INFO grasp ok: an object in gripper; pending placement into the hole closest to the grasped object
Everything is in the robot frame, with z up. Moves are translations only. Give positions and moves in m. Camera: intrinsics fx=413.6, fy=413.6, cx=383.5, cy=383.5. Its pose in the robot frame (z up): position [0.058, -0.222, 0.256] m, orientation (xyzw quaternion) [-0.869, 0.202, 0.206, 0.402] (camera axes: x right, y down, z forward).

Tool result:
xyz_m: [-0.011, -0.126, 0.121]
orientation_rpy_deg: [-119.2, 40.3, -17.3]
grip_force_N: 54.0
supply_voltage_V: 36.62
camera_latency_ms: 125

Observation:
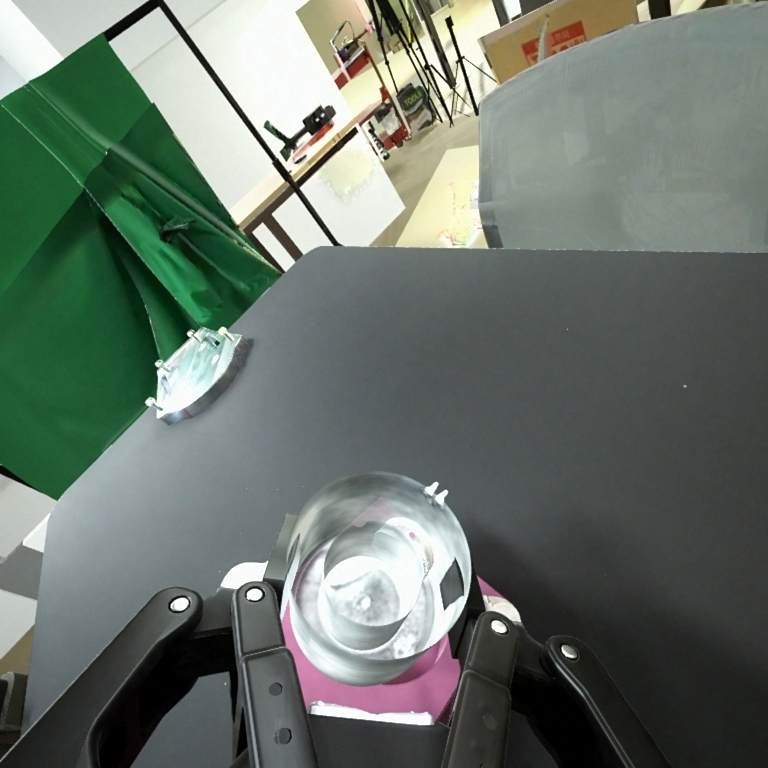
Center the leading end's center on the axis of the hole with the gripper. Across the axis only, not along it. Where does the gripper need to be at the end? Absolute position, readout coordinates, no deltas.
[0.000, -0.121, 0.112]

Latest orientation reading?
[-119.2, 40.3, -17.3]

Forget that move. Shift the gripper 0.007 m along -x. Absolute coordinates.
[-0.018, -0.126, 0.121]
